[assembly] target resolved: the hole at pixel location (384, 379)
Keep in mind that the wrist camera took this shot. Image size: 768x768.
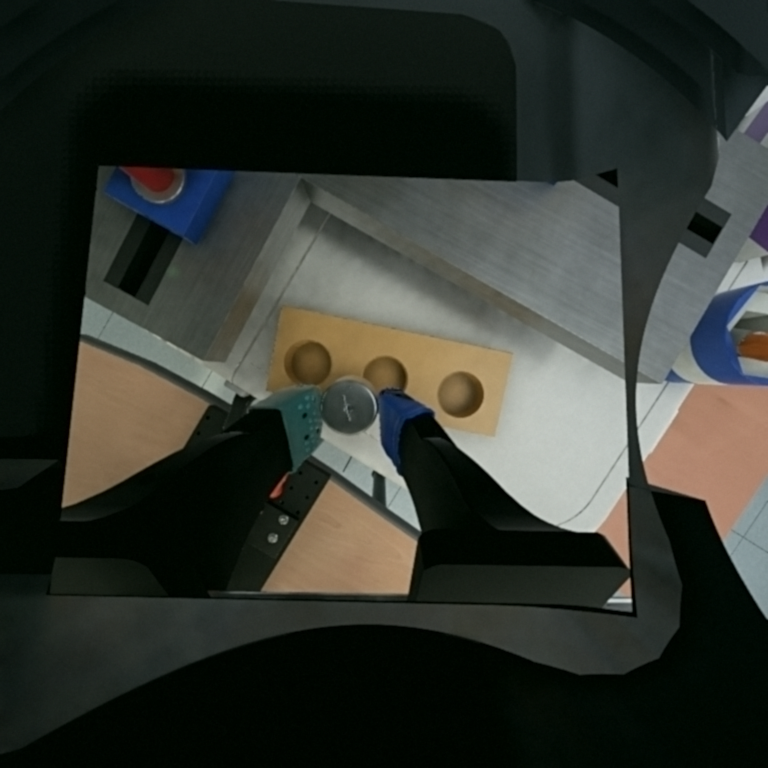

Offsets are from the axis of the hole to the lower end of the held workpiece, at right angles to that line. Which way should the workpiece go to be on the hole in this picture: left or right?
right
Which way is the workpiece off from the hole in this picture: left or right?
left
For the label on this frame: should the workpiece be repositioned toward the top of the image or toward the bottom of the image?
Top
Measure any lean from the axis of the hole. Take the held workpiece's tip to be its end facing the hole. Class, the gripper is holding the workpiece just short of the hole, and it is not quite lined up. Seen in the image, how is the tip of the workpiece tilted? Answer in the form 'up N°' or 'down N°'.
up 6°
